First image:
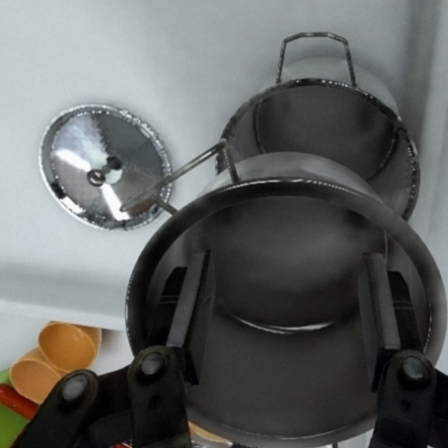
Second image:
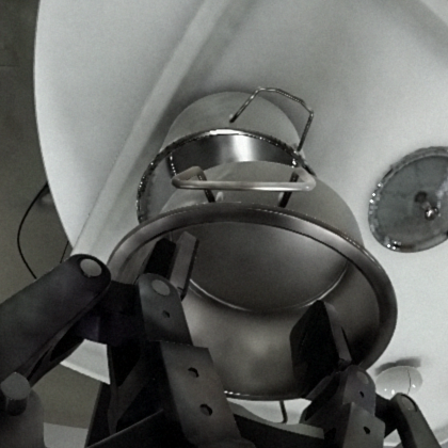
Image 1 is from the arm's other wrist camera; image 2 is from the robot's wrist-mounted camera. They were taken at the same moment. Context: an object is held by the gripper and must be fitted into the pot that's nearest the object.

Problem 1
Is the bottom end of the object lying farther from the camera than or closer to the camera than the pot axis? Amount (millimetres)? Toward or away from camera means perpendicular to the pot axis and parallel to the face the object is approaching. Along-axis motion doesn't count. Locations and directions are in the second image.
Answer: Closer, 8.2 mm
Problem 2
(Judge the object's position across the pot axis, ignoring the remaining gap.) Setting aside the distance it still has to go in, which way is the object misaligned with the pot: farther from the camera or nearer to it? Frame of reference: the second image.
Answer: Nearer
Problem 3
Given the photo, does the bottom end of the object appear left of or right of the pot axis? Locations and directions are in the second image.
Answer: Right
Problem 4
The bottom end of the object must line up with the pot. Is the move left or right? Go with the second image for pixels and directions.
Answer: Left
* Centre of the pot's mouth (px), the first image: (315, 179)
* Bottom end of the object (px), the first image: (288, 246)
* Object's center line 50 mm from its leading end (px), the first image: (285, 340)
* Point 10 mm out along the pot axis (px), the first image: (313, 189)
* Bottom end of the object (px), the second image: (258, 248)
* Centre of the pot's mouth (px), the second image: (229, 217)
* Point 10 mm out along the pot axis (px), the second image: (228, 229)
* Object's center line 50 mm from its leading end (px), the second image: (242, 342)
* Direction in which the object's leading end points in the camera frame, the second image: [0.13, -0.42, 0.90]
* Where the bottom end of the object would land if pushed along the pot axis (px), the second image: (256, 203)
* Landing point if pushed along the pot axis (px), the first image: (299, 204)
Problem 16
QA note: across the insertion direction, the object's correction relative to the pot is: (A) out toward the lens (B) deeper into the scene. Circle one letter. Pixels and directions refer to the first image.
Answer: A
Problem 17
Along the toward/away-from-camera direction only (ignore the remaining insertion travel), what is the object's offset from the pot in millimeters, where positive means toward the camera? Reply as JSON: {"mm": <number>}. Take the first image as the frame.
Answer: {"mm": -15.0}
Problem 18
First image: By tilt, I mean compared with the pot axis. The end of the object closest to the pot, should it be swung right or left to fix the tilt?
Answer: It should be swung right.
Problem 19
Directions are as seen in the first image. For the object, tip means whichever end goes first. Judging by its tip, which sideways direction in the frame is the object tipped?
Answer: Left
